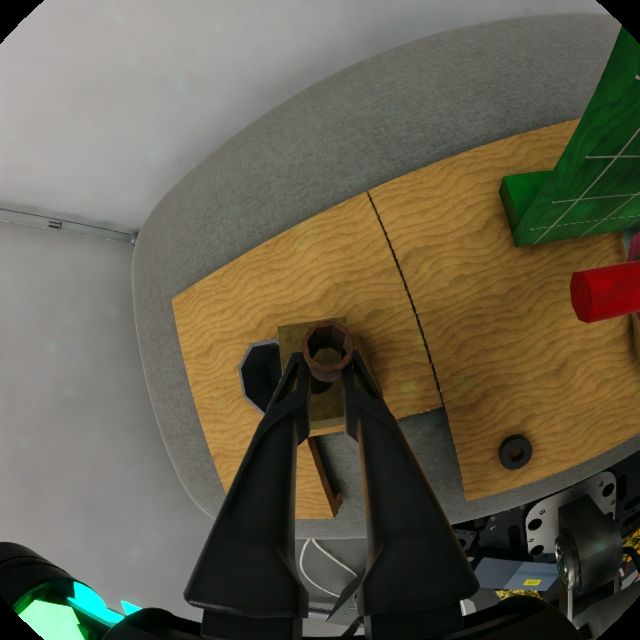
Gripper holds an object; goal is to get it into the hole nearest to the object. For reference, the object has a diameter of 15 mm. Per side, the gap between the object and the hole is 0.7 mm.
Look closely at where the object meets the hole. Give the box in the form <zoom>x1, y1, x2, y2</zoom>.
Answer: <zoom>260, 270, 410, 420</zoom>
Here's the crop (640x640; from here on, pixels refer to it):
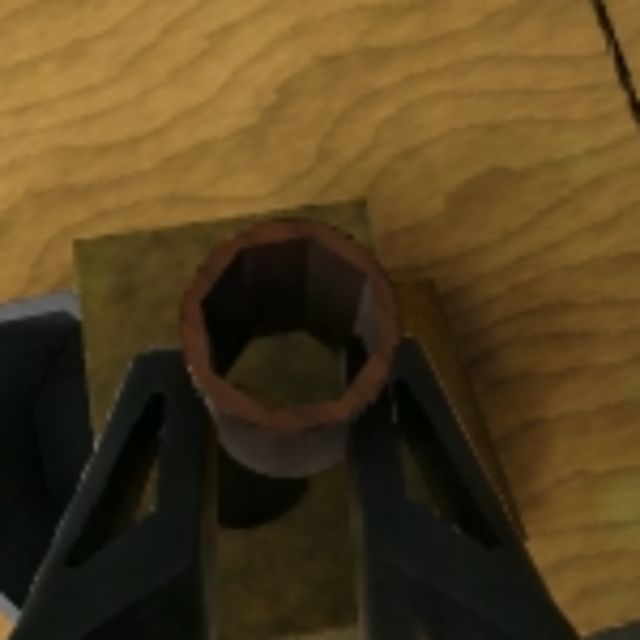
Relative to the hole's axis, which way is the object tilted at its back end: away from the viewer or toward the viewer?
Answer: Toward
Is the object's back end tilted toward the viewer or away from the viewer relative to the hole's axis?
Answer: Toward
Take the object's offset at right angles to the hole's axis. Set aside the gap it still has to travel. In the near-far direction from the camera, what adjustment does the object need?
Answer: Move it farther from the camera.
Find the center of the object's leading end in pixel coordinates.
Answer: [288, 396]
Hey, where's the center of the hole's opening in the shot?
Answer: [238, 454]
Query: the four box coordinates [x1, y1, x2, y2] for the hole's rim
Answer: [162, 384, 315, 528]
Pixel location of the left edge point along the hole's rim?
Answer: [161, 456]
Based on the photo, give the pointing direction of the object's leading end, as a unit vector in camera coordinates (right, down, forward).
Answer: [0.02, 0.31, 0.95]
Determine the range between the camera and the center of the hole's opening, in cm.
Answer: 13.3 cm
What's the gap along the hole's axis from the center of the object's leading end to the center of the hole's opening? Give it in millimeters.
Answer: 21.1 mm
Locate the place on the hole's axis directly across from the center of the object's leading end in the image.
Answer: [232, 381]
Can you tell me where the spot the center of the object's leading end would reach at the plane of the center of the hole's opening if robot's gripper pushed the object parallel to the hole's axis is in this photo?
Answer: [286, 467]
